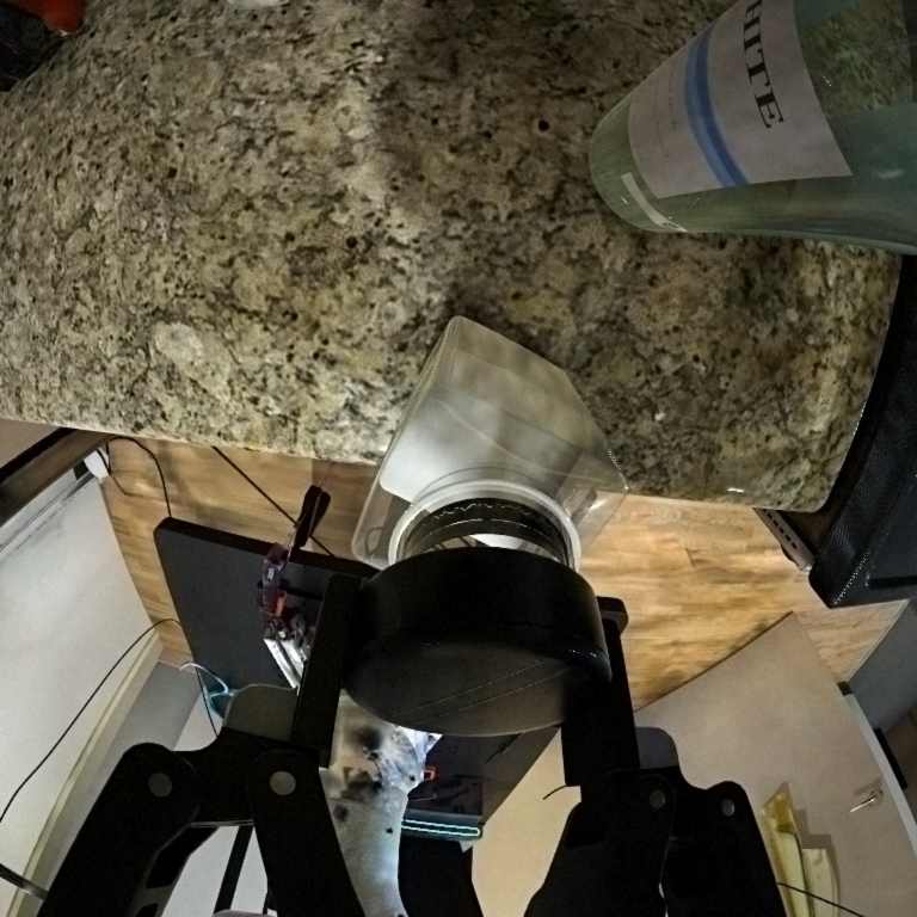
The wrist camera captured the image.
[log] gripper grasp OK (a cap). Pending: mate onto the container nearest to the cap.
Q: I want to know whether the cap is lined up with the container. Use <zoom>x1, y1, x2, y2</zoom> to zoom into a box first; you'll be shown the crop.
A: <zoom>290, 320, 730, 760</zoom>
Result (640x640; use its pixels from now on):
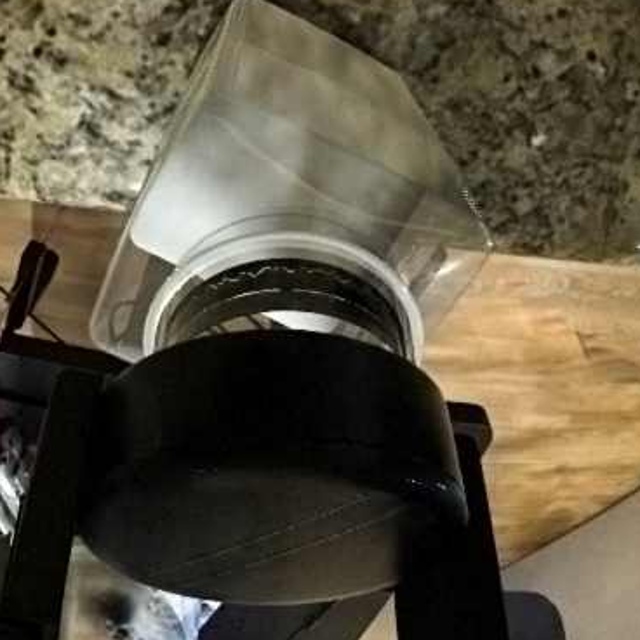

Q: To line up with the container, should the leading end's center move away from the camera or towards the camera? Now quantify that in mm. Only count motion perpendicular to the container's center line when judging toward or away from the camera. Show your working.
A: Leading end at (271, 439), container at (284, 412)
Gap along the axis ≈ 13.3 mm
Pushed straight on, it lands at (272, 382)
Its miss has a component of 30.2 px towards the camera
Scale that way ≈ 4.03 px/mm
Offset = 30.2 / 4.03 = 7.5 mm
So: away, 7.5 mm

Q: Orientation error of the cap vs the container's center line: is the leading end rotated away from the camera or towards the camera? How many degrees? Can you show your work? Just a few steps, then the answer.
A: If it were straight, the cap would be seen about 48° from end-on
It's seen about 59° from end-on
Its rear end leans 59 - 48 = 11° away from the camera, so its leading end points towards the camera
So: towards, 11°

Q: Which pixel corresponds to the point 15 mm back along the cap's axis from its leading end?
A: (272, 526)

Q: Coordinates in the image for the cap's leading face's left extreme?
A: (99, 436)

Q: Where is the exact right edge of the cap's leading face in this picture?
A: (444, 432)

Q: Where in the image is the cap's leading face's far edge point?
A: (271, 512)

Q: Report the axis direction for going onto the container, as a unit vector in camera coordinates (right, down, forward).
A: [0.04, -0.46, 0.89]

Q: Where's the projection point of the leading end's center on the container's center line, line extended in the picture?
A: (284, 469)
